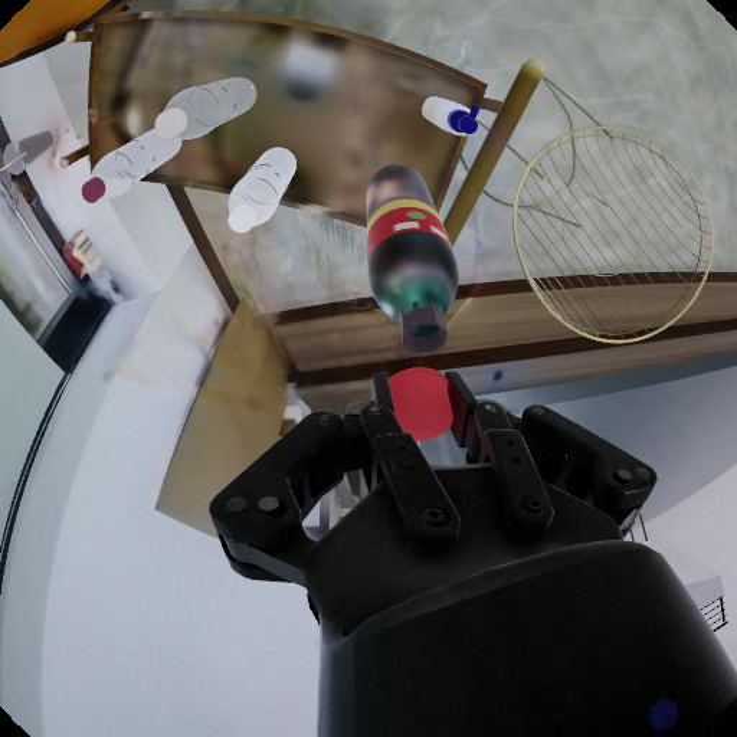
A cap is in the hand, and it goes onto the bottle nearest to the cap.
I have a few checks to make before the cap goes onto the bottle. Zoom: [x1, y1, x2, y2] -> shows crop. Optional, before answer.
[310, 280, 490, 460]
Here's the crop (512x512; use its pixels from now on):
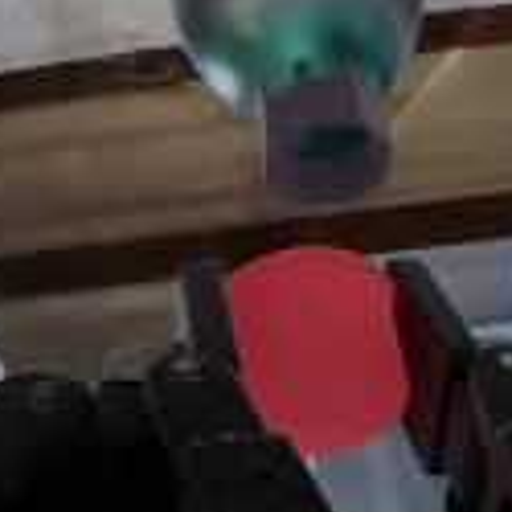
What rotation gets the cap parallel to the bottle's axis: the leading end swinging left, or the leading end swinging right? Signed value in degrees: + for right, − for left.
1
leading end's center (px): (302, 311)
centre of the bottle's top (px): (327, 165)
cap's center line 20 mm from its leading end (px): (316, 407)
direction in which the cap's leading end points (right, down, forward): [-0.03, -0.72, 0.69]
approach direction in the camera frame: [-0.02, -0.77, 0.63]
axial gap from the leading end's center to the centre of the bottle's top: 34 mm
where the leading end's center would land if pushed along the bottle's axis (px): (283, 170)
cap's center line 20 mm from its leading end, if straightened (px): (314, 412)
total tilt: 4°
